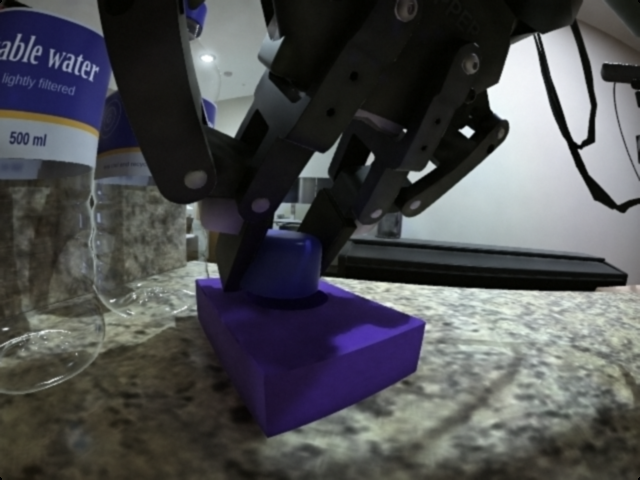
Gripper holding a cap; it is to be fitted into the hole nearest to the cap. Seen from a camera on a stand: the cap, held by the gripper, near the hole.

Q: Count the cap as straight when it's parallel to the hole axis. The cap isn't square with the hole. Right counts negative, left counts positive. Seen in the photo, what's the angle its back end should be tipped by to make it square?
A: 3°

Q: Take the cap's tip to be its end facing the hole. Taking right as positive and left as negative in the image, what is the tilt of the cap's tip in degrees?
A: -3°

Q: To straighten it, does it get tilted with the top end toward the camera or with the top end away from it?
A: Top away

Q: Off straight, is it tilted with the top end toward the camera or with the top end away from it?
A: Top toward

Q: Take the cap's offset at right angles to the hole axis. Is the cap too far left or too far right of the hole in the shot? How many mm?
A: Left, 3.5 mm
